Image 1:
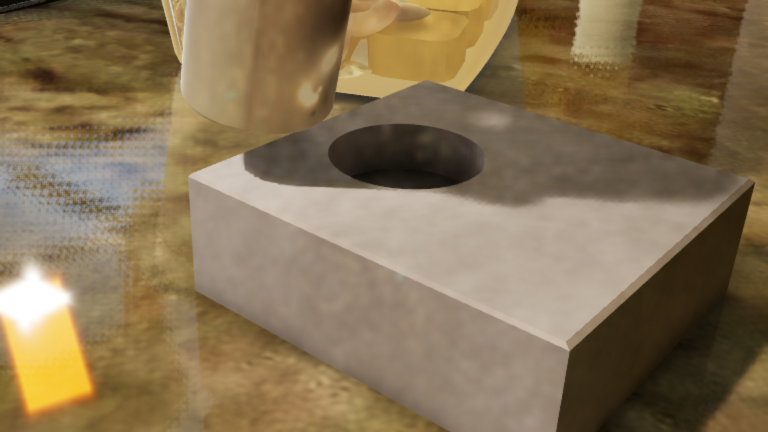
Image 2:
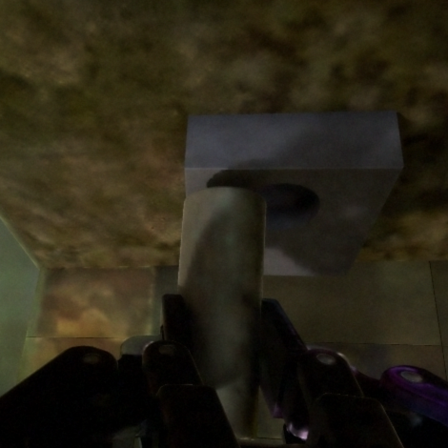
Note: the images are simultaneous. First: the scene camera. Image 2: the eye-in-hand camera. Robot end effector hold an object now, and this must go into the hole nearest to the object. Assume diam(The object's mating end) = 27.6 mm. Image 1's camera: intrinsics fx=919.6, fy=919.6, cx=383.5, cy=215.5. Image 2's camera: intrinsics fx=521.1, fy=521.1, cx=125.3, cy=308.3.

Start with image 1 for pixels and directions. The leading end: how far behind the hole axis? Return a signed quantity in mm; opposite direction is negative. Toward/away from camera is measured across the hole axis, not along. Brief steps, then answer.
Image 1: leading end at (257, 95), hole at (407, 154)
Image 2: leading end at (224, 203), hole at (277, 208)
Let g be the gap along the axis, d the offset away from image 1's camera, and s the offset to the right in image 1
s ≈ -28.0 mm
In image 1 it looks 9.0 mm out along the axis: 0.91 g + 0.41 d + 0.04 s = 9.0
In image 2 it looks -17.4 mm across the axis (right is positive): 0.83 d + 0.56 s = -17.4
Solving: g = 12.1 mm, d = -2.1 mm
=> -2.1
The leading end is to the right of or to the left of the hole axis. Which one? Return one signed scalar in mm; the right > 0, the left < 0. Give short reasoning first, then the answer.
Leading end at (257, 95), hole at (407, 154)
Gap along the axis ≈ 11.9 mm
Pushed straight in, it lands at (259, 155)
Its miss has a component of 148.0 px to the left
Scale that way ≈ 5.29 px/mm
Offset = 148.0 / 5.29 = 28.0 mm
=> -28.0
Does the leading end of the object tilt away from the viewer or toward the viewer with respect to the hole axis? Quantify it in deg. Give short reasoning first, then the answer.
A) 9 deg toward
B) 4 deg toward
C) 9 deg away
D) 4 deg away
If it were straight, the object would be seen about 69° from end-on
It's seen about 60° from end-on
Its rear end leans 69 - 60 = 9° toward the viewer, so its leading end points away from the viewer
=> C
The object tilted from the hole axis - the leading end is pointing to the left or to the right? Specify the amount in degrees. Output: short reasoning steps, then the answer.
Leading end at (257, 95)
10 mm back along its center line: (263, 45)
If it were straight, that would be at (256, 41)
The difference has a component of 7.9 px to the right
At about 5.73 px/mm, that's 7.9 / 5.73 = 1.4 mm
Its rear end leans asin(1.4 / 10) = 8° that way, so its leading end points to the left
=> left, 8 deg
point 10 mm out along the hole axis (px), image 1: (410, 105)
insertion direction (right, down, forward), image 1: [-0.04, 0.88, 0.47]
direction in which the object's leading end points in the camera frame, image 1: [-0.19, 0.79, 0.58]
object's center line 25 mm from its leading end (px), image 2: (220, 273)
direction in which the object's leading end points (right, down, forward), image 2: [0.09, -0.97, 0.21]
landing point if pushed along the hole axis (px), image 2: (225, 175)
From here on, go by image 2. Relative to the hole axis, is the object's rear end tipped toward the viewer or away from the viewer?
away
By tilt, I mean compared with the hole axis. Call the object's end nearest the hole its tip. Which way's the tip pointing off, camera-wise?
Toward the camera.
